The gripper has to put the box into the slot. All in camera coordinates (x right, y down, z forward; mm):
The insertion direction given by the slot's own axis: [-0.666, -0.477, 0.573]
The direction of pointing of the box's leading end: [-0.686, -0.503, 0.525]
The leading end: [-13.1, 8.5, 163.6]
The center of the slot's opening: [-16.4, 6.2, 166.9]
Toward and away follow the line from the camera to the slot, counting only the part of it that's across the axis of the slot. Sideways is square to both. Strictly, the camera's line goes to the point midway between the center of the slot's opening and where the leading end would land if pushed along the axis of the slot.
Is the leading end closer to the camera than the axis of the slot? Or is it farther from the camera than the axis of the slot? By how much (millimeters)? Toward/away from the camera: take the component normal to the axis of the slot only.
Closer, 0.4 mm

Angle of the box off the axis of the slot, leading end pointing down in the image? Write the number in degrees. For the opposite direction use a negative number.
-0.2

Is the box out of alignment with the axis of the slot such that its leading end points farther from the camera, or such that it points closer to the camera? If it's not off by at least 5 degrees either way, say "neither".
neither
